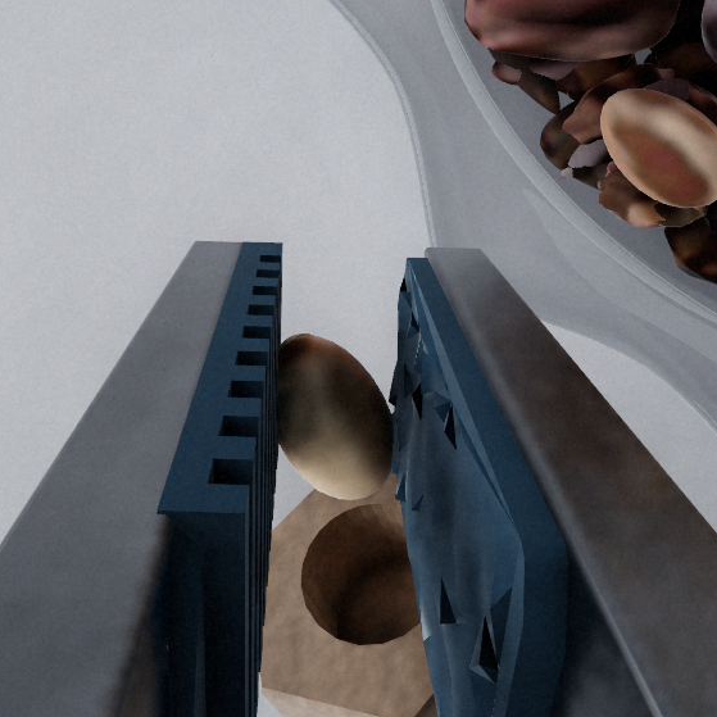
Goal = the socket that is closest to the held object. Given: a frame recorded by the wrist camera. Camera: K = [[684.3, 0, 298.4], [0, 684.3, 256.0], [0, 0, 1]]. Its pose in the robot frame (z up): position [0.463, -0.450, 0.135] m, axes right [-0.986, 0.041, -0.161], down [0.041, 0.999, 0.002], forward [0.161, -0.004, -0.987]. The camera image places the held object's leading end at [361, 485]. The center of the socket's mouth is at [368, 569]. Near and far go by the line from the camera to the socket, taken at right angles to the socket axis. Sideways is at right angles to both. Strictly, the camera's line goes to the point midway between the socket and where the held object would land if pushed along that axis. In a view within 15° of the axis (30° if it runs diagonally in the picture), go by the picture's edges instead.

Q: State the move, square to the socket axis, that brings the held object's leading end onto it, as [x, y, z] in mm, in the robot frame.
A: [2.5, 2.6, 2.5]
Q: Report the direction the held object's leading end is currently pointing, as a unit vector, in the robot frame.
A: [-0.27, 0.87, -0.42]
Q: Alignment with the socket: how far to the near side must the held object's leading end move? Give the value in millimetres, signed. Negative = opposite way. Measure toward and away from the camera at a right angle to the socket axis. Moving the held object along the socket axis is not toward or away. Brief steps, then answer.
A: Leading end at [361, 485], socket at [368, 569]
Gap along the axis ≈ 10.3 mm
Pushed straight in, it lands at [390, 538]
Its miss has a component of 14.2 px to the far side
Scale that way ≈ 7.4 px/mm
Offset = 14.2 / 7.4 = 1.9 mm
So: 1.9
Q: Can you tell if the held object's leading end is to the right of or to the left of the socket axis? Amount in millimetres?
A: Right, 4.0 mm
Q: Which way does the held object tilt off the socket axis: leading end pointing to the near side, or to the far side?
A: Near side
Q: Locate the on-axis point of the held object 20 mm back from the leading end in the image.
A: [296, 342]
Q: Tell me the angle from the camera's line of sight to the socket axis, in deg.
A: 36 degrees
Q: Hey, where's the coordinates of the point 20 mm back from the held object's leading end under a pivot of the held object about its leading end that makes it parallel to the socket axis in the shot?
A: [292, 360]
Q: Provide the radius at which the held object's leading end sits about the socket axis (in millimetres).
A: 4.4 mm
